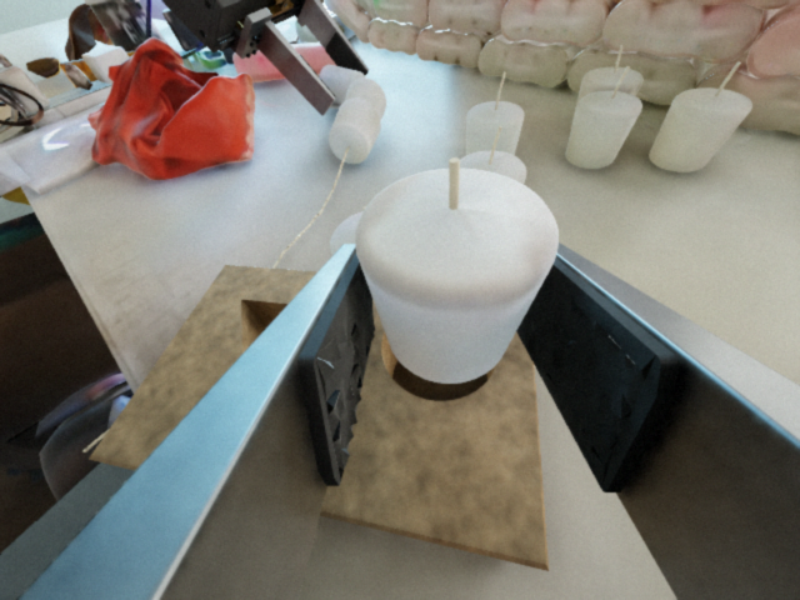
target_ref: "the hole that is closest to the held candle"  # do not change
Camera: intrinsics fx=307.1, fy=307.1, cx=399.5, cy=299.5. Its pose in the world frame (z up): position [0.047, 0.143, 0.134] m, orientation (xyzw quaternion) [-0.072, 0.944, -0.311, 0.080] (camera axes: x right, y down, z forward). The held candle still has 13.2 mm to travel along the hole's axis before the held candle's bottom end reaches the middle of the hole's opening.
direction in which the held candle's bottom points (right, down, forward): [0.08, 0.61, 0.79]
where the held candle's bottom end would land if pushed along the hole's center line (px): (445, 351)
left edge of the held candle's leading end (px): (388, 328)
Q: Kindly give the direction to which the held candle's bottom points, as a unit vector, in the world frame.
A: [0.02, 0.02, -1.00]
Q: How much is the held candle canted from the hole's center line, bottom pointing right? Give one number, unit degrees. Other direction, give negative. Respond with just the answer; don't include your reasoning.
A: -1
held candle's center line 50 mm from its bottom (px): (456, 163)
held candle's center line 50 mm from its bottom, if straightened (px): (450, 166)
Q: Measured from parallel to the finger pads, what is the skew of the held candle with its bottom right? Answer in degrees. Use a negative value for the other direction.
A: 2
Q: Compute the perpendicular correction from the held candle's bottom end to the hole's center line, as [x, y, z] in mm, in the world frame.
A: [2.5, -2.8, 0.0]
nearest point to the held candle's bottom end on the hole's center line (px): (438, 321)
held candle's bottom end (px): (446, 330)
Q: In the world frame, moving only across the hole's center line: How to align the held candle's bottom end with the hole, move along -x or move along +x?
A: +x
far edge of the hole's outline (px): (439, 297)
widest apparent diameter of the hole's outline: 118 px
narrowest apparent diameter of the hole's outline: 103 px
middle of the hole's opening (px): (438, 343)
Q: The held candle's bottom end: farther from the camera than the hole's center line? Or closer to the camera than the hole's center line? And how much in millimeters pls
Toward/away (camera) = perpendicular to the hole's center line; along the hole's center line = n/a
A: closer, 3.0 mm
